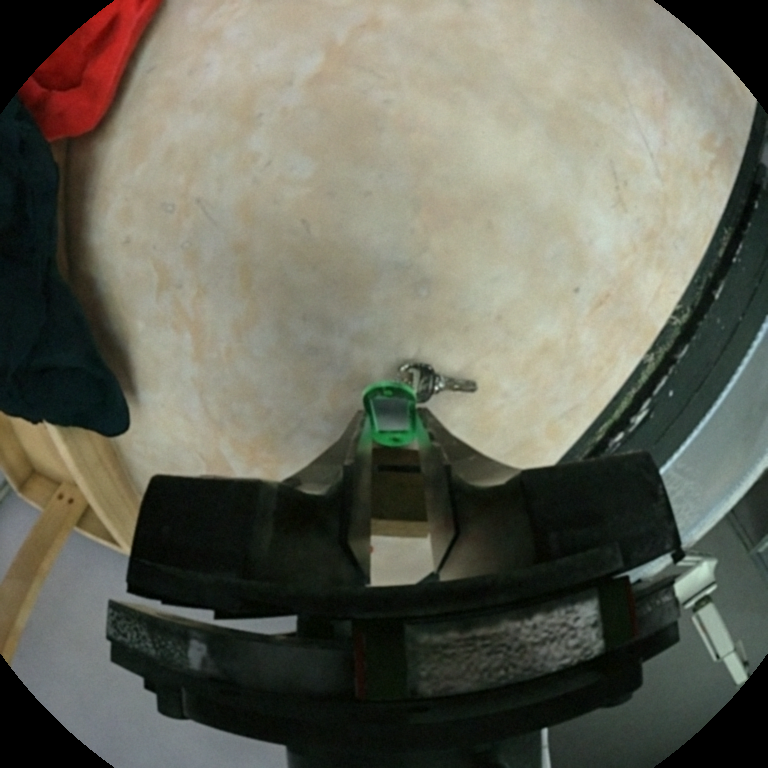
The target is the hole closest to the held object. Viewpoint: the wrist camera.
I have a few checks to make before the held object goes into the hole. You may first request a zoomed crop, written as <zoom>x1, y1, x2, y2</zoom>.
<zoom>320, 360, 450, 490</zoom>
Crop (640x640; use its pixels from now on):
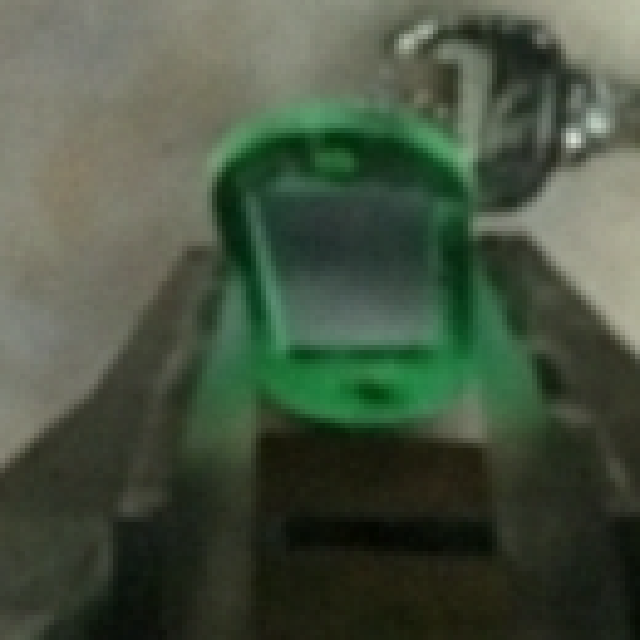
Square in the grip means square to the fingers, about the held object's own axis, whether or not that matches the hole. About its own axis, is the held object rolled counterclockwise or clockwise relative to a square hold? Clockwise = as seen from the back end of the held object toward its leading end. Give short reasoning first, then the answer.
Across its leading end, its midline runs from [321, 413] to [421, 412]
Square in the fingers, that would run from [321, 417] to [421, 408]
So it's rolled about 5° clockwise
Answer: Clockwise
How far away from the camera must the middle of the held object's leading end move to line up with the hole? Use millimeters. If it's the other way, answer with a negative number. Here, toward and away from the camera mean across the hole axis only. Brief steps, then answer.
Leading end at [371, 413], hole at [388, 535]
Gap along the axis ≈ 11.7 mm
Pushed straight in, it lands at [375, 464]
Its miss has a component of 71.7 px farther from the camera
Scale that way ≈ 8.27 px/mm
Offset = 71.7 / 8.27 = 8.7 mm
Answer: -8.7
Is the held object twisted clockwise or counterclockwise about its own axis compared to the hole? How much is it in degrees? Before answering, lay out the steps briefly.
Across its leading end, its midline runs from [321, 413] to [421, 412]
Matched to the hole, that would run from [321, 411] to [421, 414]
So it's rolled about 2° counterclockwise
Answer: Counterclockwise, 2°
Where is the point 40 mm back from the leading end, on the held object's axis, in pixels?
[338, 183]
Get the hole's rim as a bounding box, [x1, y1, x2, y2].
[276, 513, 501, 558]
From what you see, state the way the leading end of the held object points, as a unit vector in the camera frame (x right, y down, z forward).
[0.10, 0.63, 0.77]
